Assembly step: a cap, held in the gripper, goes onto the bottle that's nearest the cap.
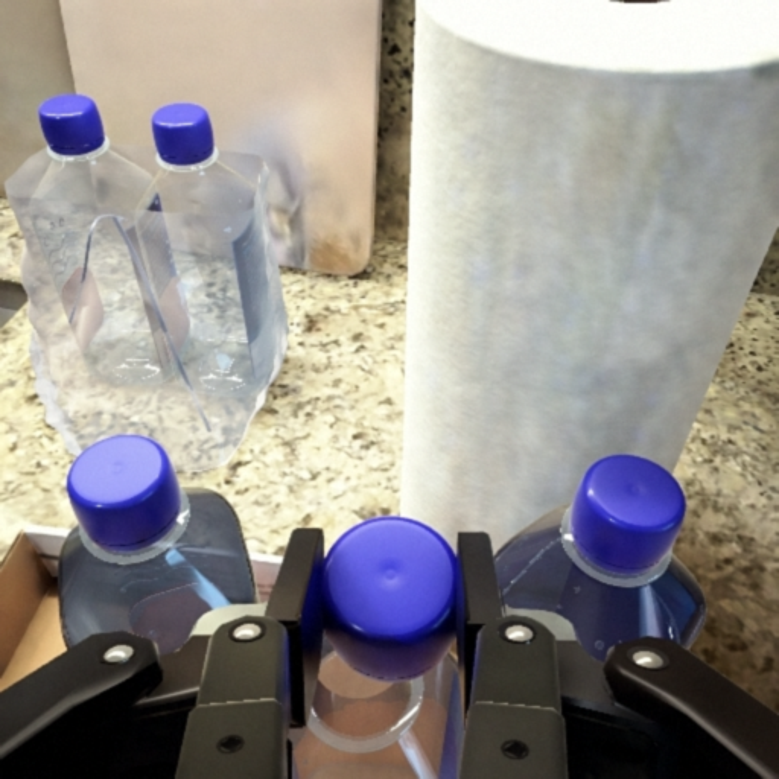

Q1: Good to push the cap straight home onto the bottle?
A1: Not yet. Tilt the cap's back end 6° further from the camera, pivoting on its lower end. Shift the cap 0.008 m to the left and 0.002 m further from the camera. Then push it straight on.
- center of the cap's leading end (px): [392, 618]
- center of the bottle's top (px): [358, 652]
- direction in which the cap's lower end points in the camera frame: [0.02, 0.64, 0.77]
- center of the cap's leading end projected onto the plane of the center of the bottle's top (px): [391, 660]
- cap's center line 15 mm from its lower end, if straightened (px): [392, 582]
